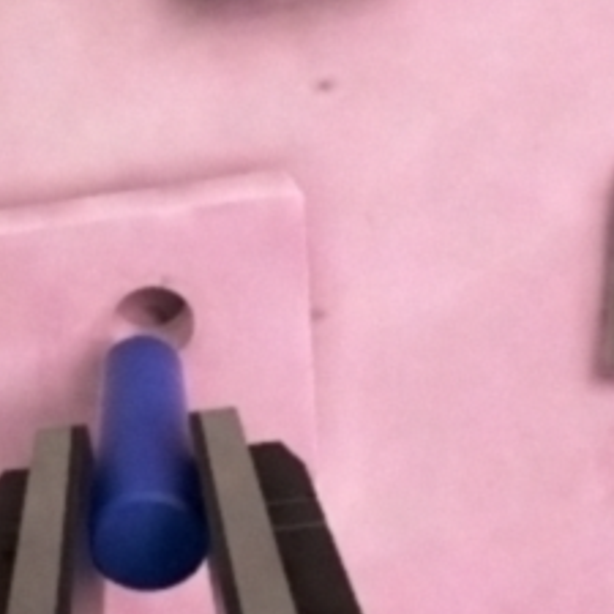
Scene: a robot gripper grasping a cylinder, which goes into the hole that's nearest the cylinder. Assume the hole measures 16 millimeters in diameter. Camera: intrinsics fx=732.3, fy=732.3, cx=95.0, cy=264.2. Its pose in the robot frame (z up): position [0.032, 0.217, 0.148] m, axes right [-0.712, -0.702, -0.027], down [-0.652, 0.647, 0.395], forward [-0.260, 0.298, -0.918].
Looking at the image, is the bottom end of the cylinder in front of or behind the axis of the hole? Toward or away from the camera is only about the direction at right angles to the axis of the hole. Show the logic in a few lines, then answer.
Leading end at (142, 370), hole at (152, 325)
Gap along the axis ≈ 7.4 mm
Pushed straight in, it lands at (140, 351)
Its miss has a component of 25.2 px away from the viewer
Scale that way ≈ 4.47 px/mm
Offset = 25.2 / 4.47 = 5.6 mm
So: behind
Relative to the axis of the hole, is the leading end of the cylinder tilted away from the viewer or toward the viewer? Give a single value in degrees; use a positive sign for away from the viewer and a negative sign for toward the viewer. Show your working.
Leading end at (142, 370)
30 mm back along its center line: (144, 461)
If it were straight, that would be at (148, 475)
The difference has a component of 13.8 px toward the viewer
At about 5.37 px/mm, that's 13.8 / 5.37 = 2.6 mm
Its back end leans asin(2.6 / 30) = 5° that way, so its leading end points away from the viewer
So: 5
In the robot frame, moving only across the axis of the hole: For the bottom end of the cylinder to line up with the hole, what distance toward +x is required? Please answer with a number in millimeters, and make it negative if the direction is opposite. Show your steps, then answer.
Move to the right ≈ 2.7 mm, along [-0.64, -0.77, 0.00]
Move away from the viewer ≈ -5.6 mm, along [-0.77, 0.64, 0.00]
x: 2.7 × -0.64 + -5.6 × -0.77 = 2.6 mm
So: 2.6
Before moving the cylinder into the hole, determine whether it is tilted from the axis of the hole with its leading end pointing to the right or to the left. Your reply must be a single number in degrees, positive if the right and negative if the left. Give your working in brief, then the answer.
Leading end at (142, 370)
30 mm back along its center line: (144, 461)
If it were straight, that would be at (148, 475)
The difference has a component of 2.5 px to the left
At about 6.64 px/mm, that's 2.5 / 6.64 = 0.4 mm
Its back end leans asin(0.4 / 30) = 1° that way, so its leading end points to the right
So: 1
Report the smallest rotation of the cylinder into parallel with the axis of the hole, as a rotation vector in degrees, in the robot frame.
[-3, -4, 0]
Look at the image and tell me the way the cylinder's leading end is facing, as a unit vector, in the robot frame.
[-0.07, 0.05, -1.00]
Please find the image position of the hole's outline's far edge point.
(155, 361)
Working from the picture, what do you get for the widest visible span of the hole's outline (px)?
83
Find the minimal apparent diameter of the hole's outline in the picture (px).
73
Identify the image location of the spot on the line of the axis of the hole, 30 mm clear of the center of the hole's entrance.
(161, 414)
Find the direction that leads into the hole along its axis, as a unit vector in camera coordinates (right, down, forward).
[0.03, -0.39, 0.92]
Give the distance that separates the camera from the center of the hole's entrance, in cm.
14.4 cm
